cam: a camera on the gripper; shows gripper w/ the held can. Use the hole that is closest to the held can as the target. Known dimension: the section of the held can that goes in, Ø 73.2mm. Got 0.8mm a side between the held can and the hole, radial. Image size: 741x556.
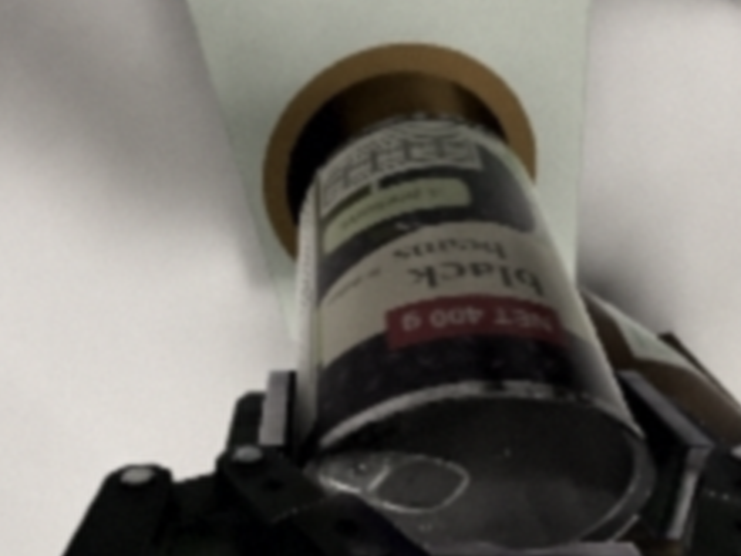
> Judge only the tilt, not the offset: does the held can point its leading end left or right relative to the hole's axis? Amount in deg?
0°
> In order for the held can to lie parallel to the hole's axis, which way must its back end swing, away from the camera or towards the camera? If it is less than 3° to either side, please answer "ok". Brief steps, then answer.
Leading end at (413, 221)
50 mm back along its center line: (433, 328)
If it were straight, that would be at (430, 316)
The difference has a component of 12.6 px away from the camera
At about 2.95 px/mm, that's 12.6 / 2.95 = 4.3 mm
Its back end leans asin(4.3 / 50) = 5° that way, so its leading end points towards the camera
So: towards
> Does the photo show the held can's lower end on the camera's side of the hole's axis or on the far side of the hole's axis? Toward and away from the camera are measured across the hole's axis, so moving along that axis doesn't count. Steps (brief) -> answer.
Leading end at (413, 221), hole at (397, 189)
Gap along the axis ≈ 16.4 mm
Pushed straight in, it lands at (409, 197)
Its miss has a component of 10.8 px away from the camera
Scale that way ≈ 2.72 px/mm
Offset = 10.8 / 2.72 = 4.0 mm
So: far side
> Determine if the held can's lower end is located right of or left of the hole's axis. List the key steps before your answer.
Leading end at (413, 221), hole at (397, 189)
Gap along the axis ≈ 16.4 mm
Pushed straight in, it lands at (409, 197)
Its miss has a component of 10.1 px right
Scale that way ≈ 3.02 px/mm
Offset = 10.1 / 3.02 = 3.3 mm
So: right
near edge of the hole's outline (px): (377, 75)
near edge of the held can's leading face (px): (396, 116)
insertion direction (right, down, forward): [0.02, -0.68, 0.74]
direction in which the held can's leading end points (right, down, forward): [-0.01, -0.73, 0.68]
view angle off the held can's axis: 35°
